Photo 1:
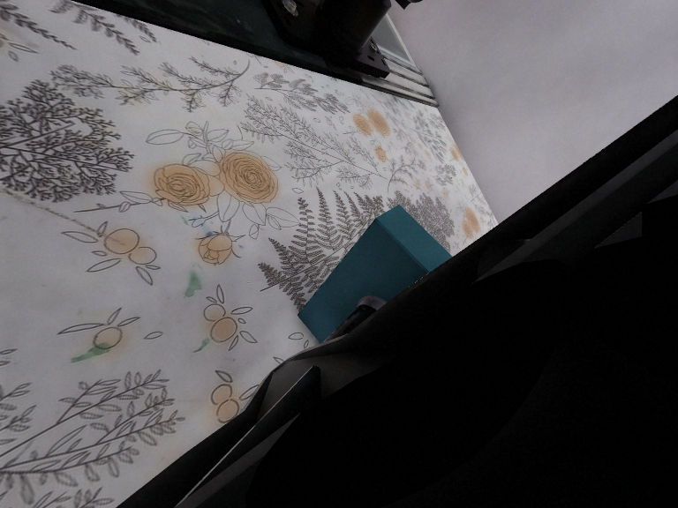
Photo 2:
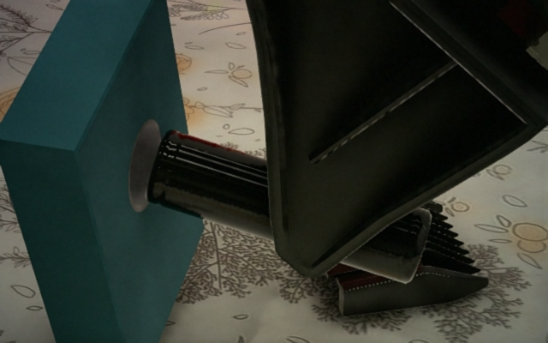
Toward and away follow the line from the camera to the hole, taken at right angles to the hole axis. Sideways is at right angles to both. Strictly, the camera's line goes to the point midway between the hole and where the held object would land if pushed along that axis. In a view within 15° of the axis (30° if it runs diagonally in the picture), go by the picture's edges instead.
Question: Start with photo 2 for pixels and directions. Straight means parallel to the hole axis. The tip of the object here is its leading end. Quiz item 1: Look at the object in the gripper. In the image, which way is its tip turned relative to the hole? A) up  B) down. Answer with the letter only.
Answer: A
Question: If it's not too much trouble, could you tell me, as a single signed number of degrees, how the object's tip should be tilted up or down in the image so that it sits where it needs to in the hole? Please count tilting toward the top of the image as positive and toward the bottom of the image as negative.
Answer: -9°
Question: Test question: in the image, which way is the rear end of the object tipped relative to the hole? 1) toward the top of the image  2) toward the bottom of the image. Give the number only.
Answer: 2
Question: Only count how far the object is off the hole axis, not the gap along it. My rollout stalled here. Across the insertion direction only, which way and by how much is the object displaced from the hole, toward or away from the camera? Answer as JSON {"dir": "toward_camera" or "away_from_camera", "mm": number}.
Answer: {"dir": "toward_camera", "mm": 1.8}
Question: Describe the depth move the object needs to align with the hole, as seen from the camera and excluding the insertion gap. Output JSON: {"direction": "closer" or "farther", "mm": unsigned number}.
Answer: {"direction": "farther", "mm": 1.8}
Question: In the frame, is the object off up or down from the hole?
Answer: up
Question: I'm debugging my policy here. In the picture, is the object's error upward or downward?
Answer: Upward
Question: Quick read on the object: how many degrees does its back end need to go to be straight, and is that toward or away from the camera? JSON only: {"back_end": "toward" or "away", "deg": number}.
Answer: {"back_end": "toward", "deg": 13}
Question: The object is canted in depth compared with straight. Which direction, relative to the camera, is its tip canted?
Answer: Toward the camera
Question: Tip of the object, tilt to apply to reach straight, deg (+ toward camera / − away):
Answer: -13°
